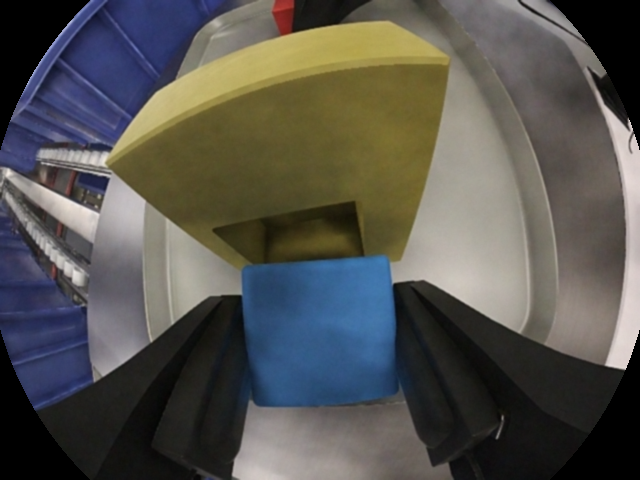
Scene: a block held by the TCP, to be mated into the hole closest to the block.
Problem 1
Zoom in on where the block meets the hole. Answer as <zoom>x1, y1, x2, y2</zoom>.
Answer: <zoom>130, 140, 450, 460</zoom>
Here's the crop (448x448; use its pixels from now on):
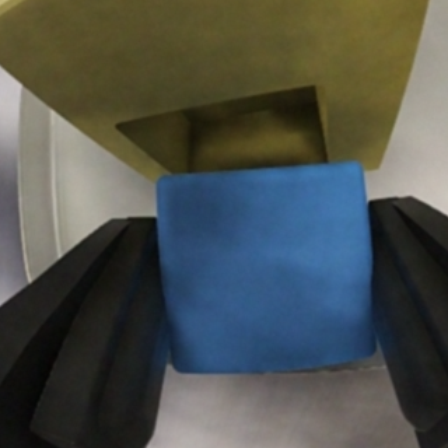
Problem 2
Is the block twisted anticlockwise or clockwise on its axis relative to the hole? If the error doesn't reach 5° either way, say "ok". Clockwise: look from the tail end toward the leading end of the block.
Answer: clockwise
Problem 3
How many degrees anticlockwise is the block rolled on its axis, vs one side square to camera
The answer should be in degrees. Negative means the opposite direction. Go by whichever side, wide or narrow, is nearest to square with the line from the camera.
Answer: 0
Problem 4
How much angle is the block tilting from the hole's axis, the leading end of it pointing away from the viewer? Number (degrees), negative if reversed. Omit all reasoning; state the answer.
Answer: -13
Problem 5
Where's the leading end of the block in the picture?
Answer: x=259, y=179
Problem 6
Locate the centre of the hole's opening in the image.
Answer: x=237, y=150
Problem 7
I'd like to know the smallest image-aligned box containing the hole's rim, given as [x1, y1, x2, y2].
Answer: [111, 83, 329, 187]
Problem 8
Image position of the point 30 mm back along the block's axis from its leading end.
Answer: x=270, y=311
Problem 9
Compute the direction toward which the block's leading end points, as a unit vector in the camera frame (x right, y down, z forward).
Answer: [-0.08, -0.97, 0.24]
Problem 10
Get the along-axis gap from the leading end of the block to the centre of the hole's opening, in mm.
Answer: 8 mm
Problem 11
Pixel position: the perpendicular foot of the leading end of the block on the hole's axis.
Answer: x=238, y=180
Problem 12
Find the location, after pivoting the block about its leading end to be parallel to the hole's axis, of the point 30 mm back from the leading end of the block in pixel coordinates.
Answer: x=270, y=316
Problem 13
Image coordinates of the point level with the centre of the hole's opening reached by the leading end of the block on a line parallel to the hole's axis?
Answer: x=257, y=149
